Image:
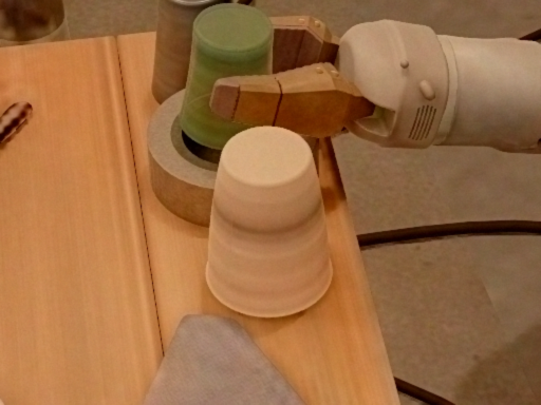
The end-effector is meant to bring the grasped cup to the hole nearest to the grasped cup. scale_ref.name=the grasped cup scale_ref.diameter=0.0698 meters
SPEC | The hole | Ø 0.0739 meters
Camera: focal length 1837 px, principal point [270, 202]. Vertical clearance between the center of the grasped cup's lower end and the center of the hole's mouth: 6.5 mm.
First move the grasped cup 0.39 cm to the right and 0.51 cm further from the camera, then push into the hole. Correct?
No. That move goes the wrong way. Swing the grasped cup's tail end 5° to the left, pivoting on its bottom. Move the grasped cup 0.39 cm to the right and 0.51 cm nearer to the camera. Then slide it straight in.

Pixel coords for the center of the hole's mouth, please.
[232, 131]

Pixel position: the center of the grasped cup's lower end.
[227, 120]

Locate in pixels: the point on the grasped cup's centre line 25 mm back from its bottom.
[228, 93]

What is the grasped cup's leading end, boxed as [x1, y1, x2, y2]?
[178, 90, 274, 151]

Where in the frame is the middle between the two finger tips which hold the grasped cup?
[203, 67]

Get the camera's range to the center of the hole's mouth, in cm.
132.8 cm

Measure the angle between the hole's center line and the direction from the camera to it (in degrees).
50

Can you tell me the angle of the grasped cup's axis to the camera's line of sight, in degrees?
51

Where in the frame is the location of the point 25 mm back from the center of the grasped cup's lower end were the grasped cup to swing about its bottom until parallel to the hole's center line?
[225, 93]

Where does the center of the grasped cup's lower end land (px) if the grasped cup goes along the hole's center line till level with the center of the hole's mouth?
[227, 127]

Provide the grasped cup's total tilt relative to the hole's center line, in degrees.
5
